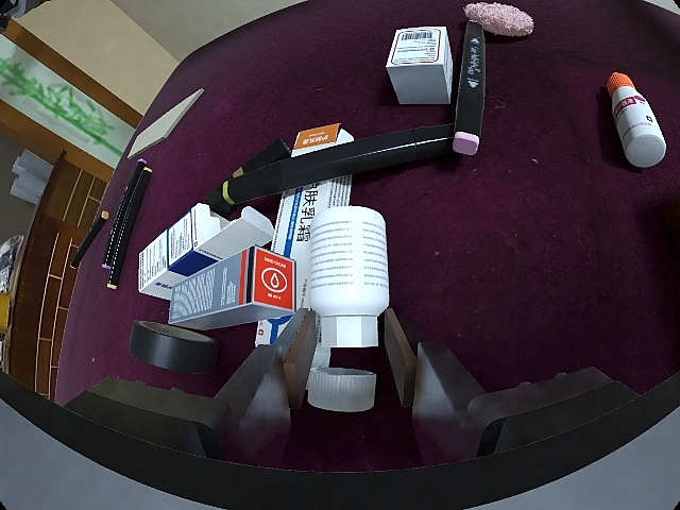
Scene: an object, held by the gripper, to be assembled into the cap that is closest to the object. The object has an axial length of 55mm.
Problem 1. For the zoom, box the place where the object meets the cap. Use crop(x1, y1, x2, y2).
crop(230, 180, 480, 430)
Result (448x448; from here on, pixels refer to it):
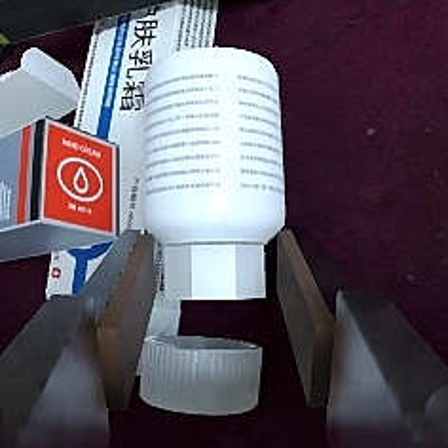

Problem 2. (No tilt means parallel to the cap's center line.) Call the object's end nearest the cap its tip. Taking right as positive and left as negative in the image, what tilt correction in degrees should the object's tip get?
-5°

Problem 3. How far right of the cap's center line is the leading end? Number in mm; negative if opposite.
+1.9

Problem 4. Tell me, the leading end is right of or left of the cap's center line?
Right

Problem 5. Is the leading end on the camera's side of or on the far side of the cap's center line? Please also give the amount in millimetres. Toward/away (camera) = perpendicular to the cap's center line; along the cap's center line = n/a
Unclear from this view: somewhere between 15.0 mm to the camera's side and 4.0 mm to the far side. I'd look again from closer, or from another side.
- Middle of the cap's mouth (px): x=203, y=342
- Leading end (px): x=215, y=298
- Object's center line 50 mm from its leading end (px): x=211, y=91
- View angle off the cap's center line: 84°
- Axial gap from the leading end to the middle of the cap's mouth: 11.6 mm
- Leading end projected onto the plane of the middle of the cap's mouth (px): x=211, y=347
